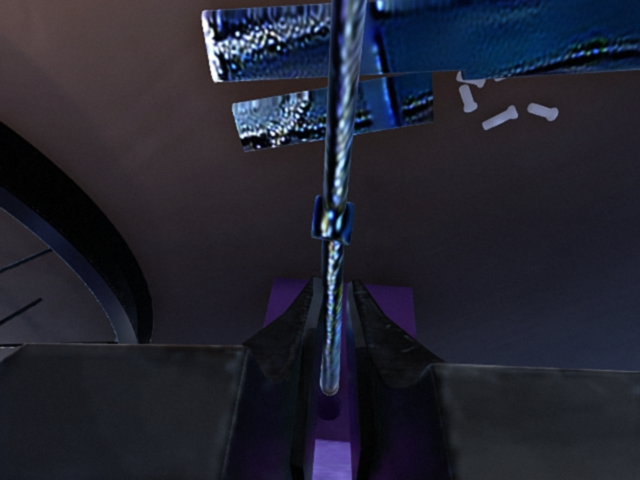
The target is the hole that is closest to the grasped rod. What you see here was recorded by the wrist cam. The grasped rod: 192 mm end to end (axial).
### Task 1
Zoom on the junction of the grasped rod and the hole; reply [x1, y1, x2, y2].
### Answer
[260, 330, 370, 440]
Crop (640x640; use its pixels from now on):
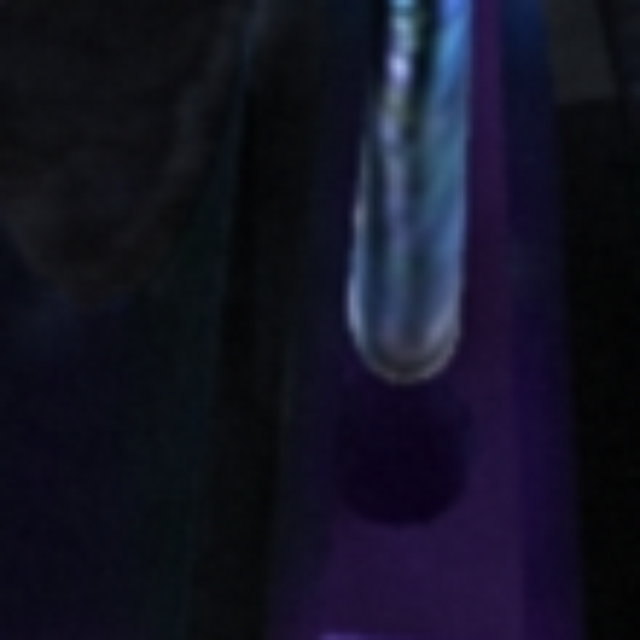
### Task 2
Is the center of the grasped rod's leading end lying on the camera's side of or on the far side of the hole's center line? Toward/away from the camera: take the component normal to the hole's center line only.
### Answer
far side
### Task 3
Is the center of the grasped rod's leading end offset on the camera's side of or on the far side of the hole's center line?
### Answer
far side
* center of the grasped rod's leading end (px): (405,323)
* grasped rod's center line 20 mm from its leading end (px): (416,176)
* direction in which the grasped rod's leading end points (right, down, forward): [-0.02, 0.73, 0.69]
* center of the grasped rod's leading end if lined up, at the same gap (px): (402,406)
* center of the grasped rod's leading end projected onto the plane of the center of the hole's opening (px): (403,360)
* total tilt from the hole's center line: 0.5°
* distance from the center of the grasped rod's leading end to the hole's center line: 6 mm
